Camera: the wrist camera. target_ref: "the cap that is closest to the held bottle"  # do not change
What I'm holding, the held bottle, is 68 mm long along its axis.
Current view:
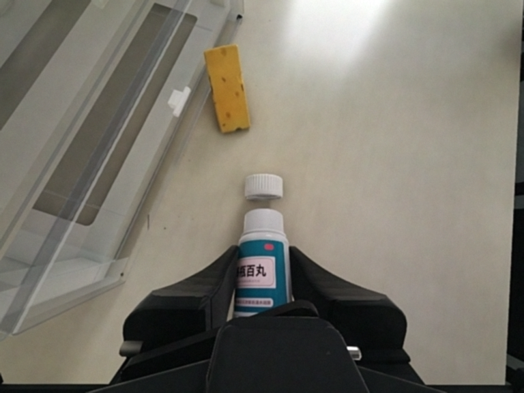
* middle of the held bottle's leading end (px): (263, 217)
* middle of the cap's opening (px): (263, 197)
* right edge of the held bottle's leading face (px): (282, 217)
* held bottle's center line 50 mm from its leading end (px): (263, 289)
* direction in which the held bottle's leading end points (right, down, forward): [0.01, -0.84, 0.54]
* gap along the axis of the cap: 19.6 mm
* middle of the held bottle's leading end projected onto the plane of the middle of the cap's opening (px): (264, 193)
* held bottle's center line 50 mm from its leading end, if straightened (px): (262, 284)
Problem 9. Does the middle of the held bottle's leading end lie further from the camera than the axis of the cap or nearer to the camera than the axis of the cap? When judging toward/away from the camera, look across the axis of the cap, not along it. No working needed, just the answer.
nearer
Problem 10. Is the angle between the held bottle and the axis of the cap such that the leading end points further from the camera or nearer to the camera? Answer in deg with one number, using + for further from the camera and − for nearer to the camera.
23
